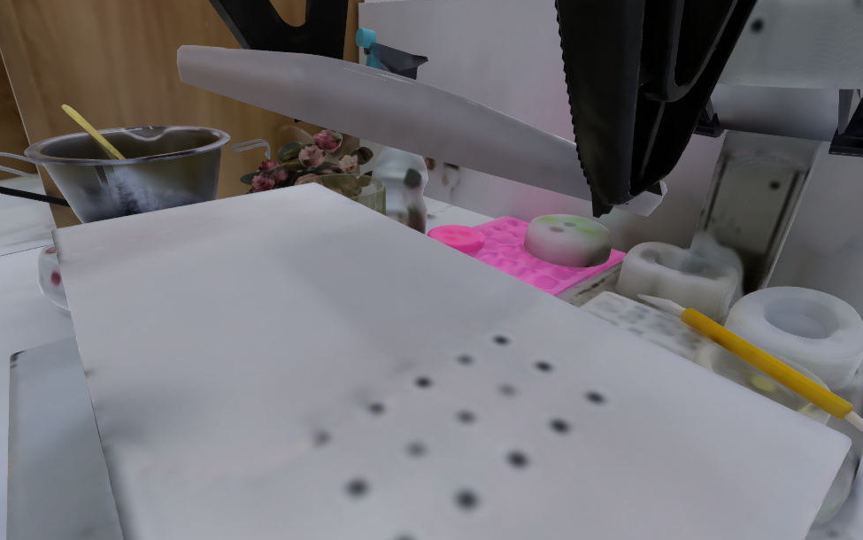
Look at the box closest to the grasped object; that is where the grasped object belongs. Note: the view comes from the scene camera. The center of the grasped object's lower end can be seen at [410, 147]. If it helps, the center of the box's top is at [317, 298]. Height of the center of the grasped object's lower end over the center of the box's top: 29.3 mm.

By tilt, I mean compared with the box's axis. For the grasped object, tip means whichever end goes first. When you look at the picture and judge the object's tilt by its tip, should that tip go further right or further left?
The tip should go further right.
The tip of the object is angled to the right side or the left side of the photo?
It is angled to the left side.
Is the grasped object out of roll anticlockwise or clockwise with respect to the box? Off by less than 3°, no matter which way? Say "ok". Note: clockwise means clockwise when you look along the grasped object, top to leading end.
ok
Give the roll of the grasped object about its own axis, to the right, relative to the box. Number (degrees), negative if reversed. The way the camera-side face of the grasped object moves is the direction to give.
-2
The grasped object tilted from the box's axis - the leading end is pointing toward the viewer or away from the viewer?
Toward
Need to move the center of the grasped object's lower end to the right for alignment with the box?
No
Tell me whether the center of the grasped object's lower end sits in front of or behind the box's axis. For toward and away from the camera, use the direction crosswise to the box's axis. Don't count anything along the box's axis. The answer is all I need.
Behind
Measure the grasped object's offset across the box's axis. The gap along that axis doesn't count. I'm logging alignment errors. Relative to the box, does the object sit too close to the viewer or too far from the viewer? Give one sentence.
It sits too far from the viewer.
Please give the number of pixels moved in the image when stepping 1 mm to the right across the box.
4.9
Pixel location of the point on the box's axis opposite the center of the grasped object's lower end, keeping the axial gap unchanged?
[306, 156]
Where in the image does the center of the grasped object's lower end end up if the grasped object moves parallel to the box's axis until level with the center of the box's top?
[408, 278]
